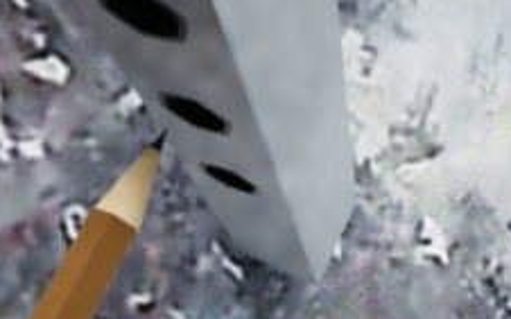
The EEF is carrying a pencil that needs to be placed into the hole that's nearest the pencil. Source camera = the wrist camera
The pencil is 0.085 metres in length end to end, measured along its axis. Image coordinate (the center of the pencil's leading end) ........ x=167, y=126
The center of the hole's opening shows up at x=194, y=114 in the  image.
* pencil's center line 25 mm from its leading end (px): x=78, y=289
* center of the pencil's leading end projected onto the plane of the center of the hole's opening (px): x=187, y=88
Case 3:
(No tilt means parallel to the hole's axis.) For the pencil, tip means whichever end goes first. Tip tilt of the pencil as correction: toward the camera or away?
As correction, the tip should be tilted 5.2° toward the camera.
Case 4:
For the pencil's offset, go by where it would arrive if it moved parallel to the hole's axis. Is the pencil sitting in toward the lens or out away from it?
in
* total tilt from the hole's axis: 5.3°
